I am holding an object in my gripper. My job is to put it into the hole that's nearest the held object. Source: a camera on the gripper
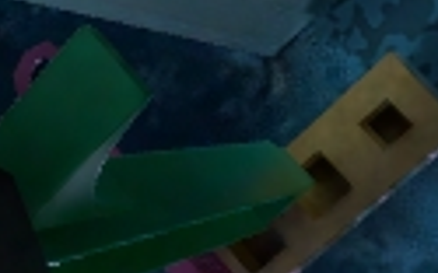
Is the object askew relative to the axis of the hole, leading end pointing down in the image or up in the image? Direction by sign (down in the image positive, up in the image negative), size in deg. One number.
-1
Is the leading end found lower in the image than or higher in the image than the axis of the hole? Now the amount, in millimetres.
higher, 1.6 mm
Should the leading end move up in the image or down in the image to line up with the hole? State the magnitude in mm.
down, 1.6 mm
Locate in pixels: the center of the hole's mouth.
x=317, y=185
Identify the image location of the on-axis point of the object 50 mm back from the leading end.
x=232, y=192
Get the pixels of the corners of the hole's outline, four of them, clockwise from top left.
x=281, y=183, x=318, y=149, x=354, y=187, x=315, y=221
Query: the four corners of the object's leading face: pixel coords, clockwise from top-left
x=248, y=179, x=283, y=145, x=318, y=183, x=281, y=216
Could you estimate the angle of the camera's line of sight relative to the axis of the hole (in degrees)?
14 degrees
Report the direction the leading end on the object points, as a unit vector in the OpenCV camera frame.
[0.48, -0.07, 0.87]
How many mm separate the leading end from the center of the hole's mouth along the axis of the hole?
Unclear from nearly end-on: roughly 0 to 30 mm. A side view would help.
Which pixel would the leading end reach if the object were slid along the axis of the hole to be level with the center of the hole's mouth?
x=287, y=180
